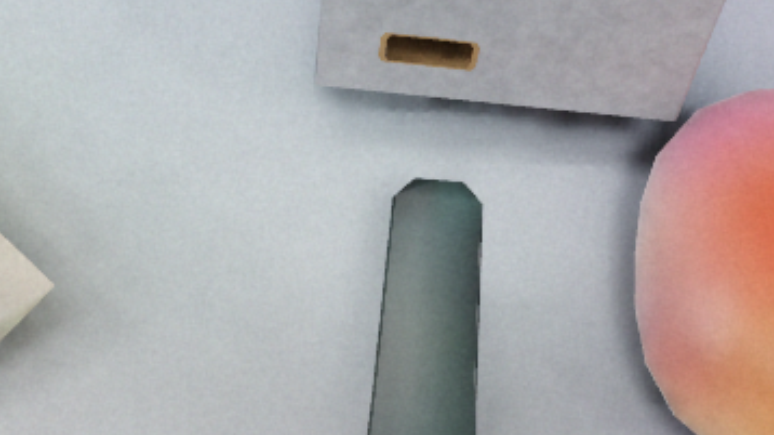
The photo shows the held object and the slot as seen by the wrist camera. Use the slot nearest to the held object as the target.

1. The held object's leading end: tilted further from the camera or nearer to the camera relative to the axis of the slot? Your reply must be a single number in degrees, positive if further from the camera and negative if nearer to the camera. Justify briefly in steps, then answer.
Leading end at (438, 185)
20 mm back along its center line: (427, 346)
If it were straight, that would be at (448, 322)
The difference has a component of 25.9 px further from the camera
At about 6.54 px/mm, that's 25.9 / 6.54 = 4.0 mm
Its rear end leans asin(4.0 / 20) = 12° that way, so its leading end points nearer to the camera
So: -12
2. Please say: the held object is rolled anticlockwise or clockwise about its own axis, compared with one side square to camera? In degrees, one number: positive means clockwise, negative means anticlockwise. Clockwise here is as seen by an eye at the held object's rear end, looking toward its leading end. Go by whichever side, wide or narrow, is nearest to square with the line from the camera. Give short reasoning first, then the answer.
Across its leading end, its midline runs from (401, 182) to (475, 188)
Square to the camera, that would run from (401, 182) to (475, 187)
So it's rolled about 2° clockwise
So: 2
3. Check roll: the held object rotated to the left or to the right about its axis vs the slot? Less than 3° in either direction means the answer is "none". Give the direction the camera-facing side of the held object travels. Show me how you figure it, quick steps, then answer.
Across its leading end, its midline runs from (401, 182) to (475, 188)
Matched to the slot, that would run from (402, 180) to (475, 190)
So it's rolled about 5° to the left
So: Left
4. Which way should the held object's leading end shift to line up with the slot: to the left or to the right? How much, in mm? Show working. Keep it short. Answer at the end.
Leading end at (438, 185), slot at (429, 51)
Gap along the axis ≈ 27.4 mm
Pushed straight in, it lands at (428, 50)
Its miss has a component of 0.2 px to the left
Scale that way ≈ 7.41 px/mm
Offset = 0.2 / 7.41 = 0.0 mm
So: 0.0 mm
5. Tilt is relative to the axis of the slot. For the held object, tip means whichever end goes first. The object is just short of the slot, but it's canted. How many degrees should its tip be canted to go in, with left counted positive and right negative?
+7°
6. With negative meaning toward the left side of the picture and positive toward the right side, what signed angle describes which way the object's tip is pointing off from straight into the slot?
+7°
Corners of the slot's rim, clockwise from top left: (387, 34), (474, 43), (469, 68), (384, 59)
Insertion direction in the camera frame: [-0.05, -0.66, 0.75]
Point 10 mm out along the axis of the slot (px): (432, 95)
